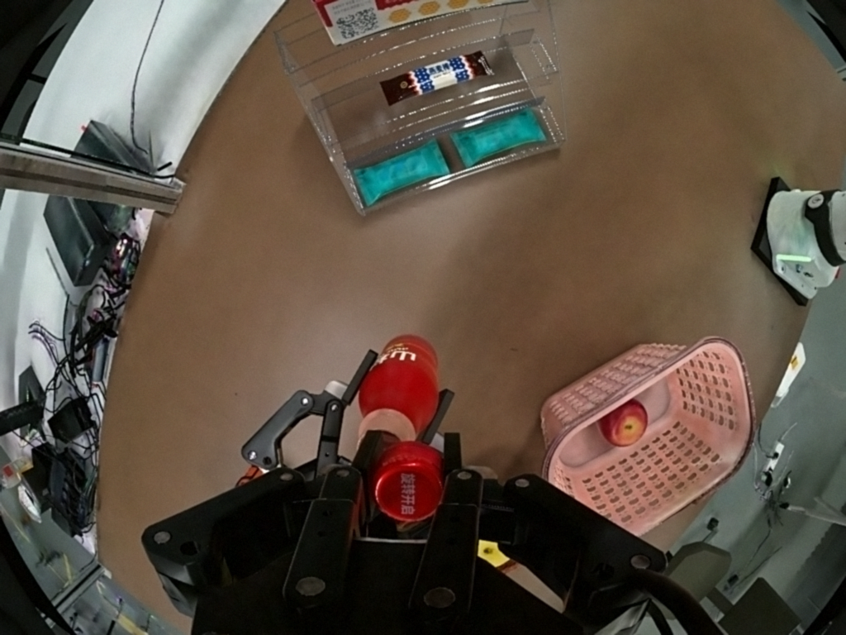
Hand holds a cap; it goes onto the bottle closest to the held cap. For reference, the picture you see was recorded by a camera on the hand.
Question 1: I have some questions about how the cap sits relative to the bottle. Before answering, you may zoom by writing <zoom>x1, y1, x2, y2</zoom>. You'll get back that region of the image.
<zoom>340, 370, 520, 550</zoom>
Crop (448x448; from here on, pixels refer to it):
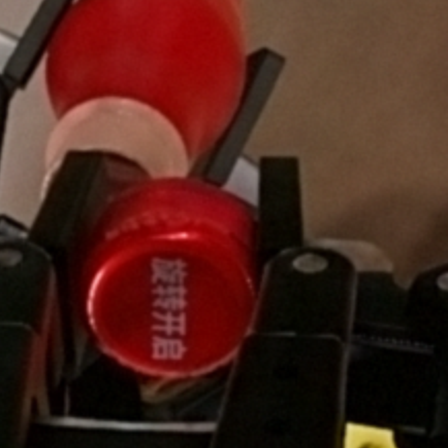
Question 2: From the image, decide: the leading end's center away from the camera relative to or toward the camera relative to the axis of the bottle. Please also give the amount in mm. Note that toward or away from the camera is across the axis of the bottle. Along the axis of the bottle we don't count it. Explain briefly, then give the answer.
Leading end at [177, 251], bottle at [103, 204]
Gap along the axis ≈ 18.1 mm
Pushed straight on, it lands at [185, 202]
Its miss has a component of 21.9 px toward the camera
Scale that way ≈ 4.71 px/mm
Offset = 21.9 / 4.71 = 4.6 mm
=> 4.6 mm toward
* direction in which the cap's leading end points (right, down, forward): [0.03, -0.07, 1.00]
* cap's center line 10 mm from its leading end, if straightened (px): [171, 283]
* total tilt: 3 degrees
